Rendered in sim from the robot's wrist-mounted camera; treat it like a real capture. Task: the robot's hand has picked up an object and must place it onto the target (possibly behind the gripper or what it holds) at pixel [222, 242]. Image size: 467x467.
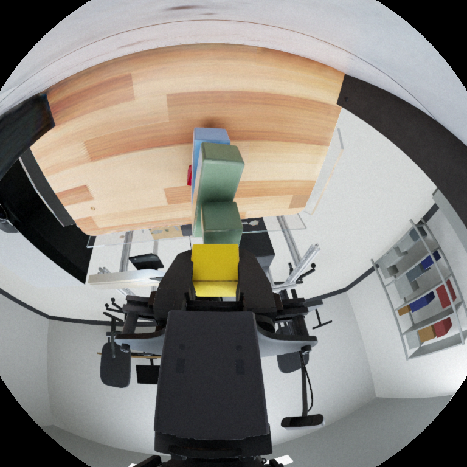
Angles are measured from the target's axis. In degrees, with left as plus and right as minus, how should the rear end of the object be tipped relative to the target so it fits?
-7.9°
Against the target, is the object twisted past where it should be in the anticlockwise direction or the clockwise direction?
anticlockwise
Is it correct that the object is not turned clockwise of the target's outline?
Yes
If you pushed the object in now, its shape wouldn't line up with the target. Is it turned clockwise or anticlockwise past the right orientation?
It's turned anticlockwise past it.
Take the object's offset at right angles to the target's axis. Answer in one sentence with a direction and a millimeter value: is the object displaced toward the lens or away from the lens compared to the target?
It is displaced 3.7 mm toward the lens.
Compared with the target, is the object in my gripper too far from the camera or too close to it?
It's too close to the camera.
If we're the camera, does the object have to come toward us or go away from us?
away from us
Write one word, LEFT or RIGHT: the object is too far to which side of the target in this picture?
LEFT
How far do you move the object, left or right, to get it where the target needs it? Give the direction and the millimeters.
6.0 mm right
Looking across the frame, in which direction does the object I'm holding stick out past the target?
To the left.
